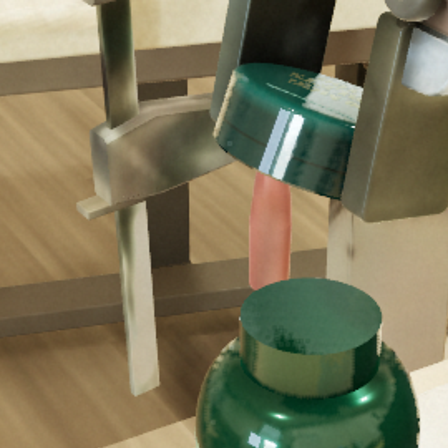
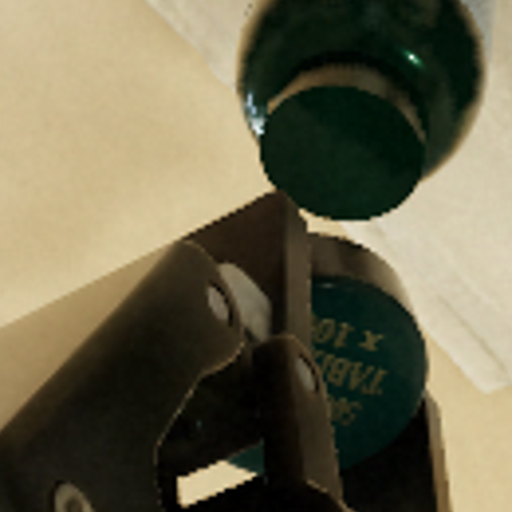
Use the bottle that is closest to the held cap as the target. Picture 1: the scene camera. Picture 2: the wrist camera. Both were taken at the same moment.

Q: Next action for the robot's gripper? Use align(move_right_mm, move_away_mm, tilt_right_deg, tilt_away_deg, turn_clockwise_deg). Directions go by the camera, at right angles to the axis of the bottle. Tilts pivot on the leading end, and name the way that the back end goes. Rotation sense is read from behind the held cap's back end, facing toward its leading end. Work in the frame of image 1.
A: align(0.9, 8.1, -16, -12, 0)
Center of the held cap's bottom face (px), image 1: [311, 165]
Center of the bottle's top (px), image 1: [311, 314]
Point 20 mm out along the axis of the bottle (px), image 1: [313, 232]
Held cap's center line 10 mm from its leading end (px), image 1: [327, 116]
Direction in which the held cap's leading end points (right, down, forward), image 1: [-0.30, 0.90, 0.32]
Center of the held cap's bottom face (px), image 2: [294, 335]
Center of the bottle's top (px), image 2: [340, 156]
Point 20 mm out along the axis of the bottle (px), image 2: [323, 225]
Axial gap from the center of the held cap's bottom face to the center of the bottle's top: 3.96 cm
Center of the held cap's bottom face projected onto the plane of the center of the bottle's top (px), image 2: [330, 190]
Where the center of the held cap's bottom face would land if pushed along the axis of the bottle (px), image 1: [305, 335]
